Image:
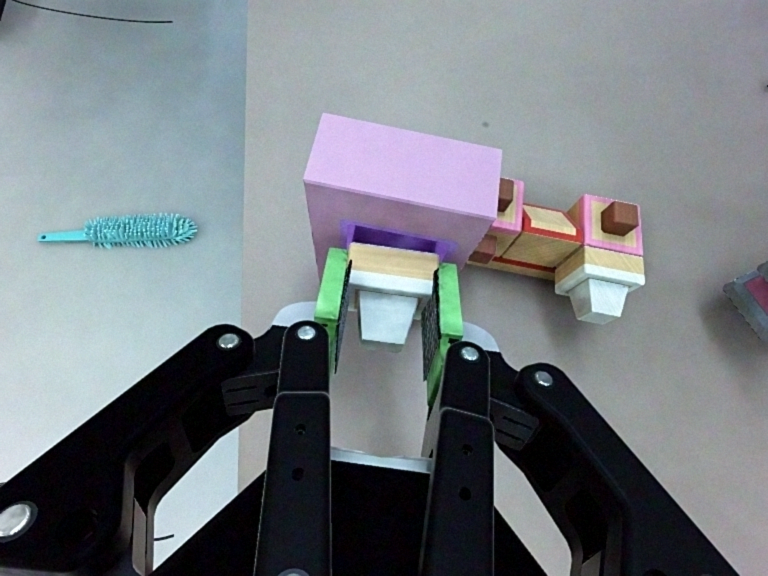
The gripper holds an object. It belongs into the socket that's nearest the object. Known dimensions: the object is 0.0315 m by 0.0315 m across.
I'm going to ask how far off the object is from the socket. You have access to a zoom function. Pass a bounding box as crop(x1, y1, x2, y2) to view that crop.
crop(330, 180, 520, 370)
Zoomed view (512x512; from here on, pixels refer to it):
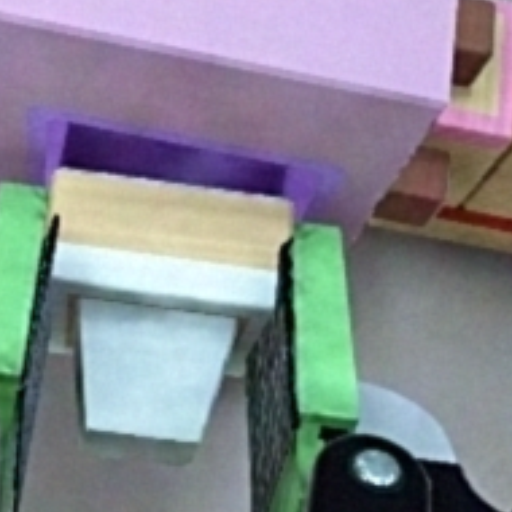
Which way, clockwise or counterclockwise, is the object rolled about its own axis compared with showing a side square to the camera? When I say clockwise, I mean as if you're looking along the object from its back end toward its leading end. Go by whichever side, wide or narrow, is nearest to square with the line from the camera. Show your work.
Across its leading end, its midline runs from [53, 213] to [273, 243]
Square to the camera, that would run from [53, 215] to [274, 241]
So it's rolled about 3° clockwise
So: clockwise
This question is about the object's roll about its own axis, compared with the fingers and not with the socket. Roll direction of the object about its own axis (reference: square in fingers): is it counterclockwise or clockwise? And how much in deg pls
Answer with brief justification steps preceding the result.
Across its leading end, its midline runs from [53, 213] to [273, 243]
Square in the fingers, that would run from [53, 213] to [273, 243]
So it's rolled about 0°
So: 0 degrees
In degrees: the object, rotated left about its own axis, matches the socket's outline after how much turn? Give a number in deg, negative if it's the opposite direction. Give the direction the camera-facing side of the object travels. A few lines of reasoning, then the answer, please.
Across its leading end, its midline runs from [53, 213] to [273, 243]
Matched to the socket, that would run from [53, 212] to [273, 243]
So it's rolled about 0°
So: 0
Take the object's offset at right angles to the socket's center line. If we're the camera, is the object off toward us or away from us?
toward us
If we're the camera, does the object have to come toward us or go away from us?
away from us
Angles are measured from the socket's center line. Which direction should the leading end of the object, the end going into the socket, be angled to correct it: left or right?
right
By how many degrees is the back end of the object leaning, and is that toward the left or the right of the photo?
4°, toward the right.
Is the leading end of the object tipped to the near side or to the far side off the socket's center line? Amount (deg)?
near side, 1 degree
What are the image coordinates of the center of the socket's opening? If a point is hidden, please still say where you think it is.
[170, 205]
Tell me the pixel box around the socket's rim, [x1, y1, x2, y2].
[44, 117, 326, 276]
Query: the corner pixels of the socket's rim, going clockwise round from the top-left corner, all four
[46, 117], [326, 173], [269, 276], [44, 232]
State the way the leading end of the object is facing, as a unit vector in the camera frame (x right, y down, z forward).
[0.11, -0.93, 0.35]
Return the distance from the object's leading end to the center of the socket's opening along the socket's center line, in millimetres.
5.3 mm
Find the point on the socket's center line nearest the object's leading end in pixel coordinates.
[164, 238]
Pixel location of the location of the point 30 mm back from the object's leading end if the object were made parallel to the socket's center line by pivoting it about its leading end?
[126, 432]
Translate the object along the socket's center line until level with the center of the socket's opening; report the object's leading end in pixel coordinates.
[169, 195]
